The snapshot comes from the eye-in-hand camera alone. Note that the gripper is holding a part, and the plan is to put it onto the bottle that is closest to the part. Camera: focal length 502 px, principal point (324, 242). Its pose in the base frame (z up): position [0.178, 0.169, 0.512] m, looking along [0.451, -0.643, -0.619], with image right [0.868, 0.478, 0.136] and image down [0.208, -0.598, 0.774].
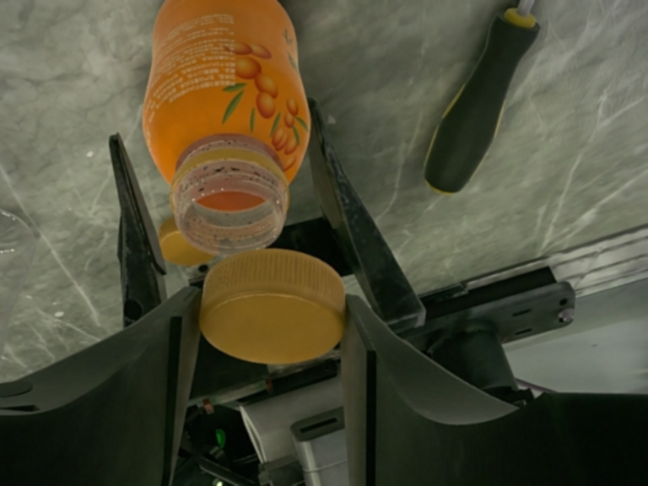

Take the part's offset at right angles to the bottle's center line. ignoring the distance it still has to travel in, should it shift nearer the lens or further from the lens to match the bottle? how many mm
further from the lens, 4.9 mm
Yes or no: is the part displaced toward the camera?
Yes
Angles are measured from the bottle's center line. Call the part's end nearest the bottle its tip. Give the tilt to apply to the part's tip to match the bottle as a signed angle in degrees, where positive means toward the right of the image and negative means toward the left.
-8°
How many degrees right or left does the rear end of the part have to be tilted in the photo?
8° right.
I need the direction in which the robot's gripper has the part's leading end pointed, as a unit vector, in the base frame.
[0.13, 0.04, -0.99]
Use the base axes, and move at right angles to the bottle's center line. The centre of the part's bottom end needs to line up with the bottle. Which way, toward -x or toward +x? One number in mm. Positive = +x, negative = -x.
-8.8
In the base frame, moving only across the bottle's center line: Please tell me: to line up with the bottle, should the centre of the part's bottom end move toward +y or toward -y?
-y
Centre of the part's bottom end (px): (275, 293)
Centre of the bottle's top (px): (231, 225)
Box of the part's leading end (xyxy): [204, 248, 345, 329]
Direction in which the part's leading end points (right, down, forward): [0.00, -0.76, 0.65]
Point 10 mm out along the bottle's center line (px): (232, 248)
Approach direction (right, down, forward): [-0.14, -0.77, 0.62]
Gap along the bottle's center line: 31.3 mm
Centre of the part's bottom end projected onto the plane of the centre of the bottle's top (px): (267, 213)
